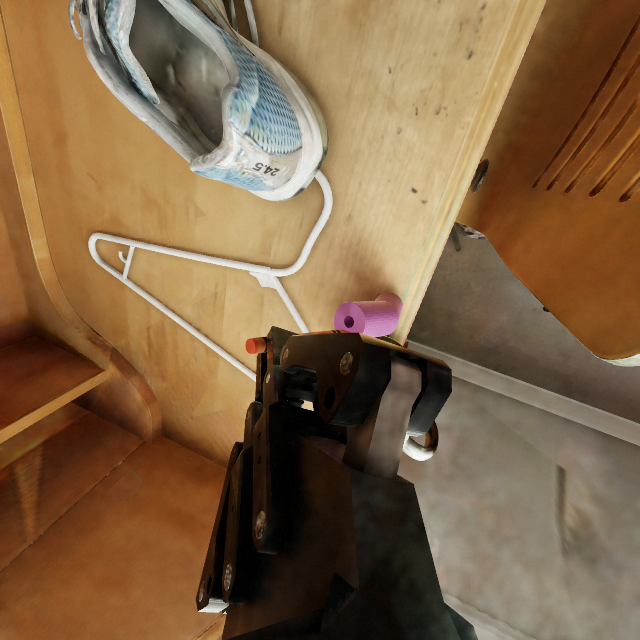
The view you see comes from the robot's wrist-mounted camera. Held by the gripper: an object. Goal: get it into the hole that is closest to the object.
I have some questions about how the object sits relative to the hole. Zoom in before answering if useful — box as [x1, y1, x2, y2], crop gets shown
[300, 290, 400, 390]
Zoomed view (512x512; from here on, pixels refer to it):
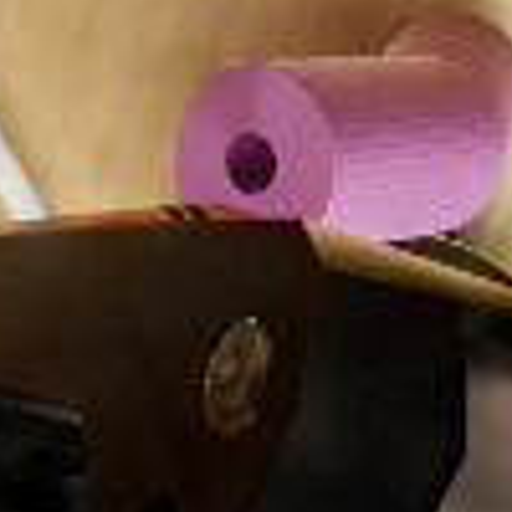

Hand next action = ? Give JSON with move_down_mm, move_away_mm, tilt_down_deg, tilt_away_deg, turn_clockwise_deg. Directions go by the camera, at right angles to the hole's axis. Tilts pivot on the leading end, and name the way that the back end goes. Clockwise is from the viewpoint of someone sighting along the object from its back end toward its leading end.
{"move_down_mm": -9.0, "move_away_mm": 2.6, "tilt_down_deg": 1, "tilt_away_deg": 2, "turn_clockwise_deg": 0}

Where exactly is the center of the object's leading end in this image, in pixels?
(258, 226)

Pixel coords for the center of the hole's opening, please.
(250, 163)

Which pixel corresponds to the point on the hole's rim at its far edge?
(226, 166)

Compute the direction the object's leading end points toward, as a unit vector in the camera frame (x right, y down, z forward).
[0.64, -0.03, 0.77]

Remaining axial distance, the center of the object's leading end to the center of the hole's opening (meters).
0.0036 m

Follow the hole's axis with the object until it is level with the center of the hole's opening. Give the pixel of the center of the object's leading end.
(273, 224)
